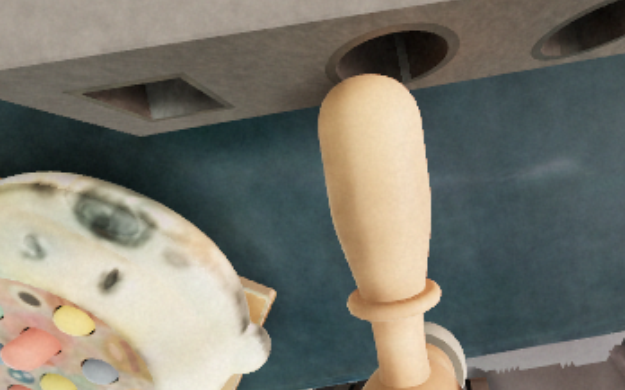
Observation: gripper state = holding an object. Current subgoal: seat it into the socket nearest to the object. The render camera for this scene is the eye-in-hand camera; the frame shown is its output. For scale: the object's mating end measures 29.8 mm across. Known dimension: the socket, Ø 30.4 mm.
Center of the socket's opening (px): (392, 63)
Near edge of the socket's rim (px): (390, 33)
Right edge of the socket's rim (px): (447, 51)
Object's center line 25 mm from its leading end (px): (375, 165)
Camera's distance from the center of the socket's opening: 8.9 cm
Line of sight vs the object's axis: 69 degrees

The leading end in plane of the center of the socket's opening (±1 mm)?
Yes
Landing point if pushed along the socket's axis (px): (363, 77)
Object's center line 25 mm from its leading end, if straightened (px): (379, 165)

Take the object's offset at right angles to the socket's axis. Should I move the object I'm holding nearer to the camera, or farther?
I should move it nearer.

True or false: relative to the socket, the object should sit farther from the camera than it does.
False

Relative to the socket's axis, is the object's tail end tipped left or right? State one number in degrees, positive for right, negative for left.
-3

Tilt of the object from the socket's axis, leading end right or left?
Right
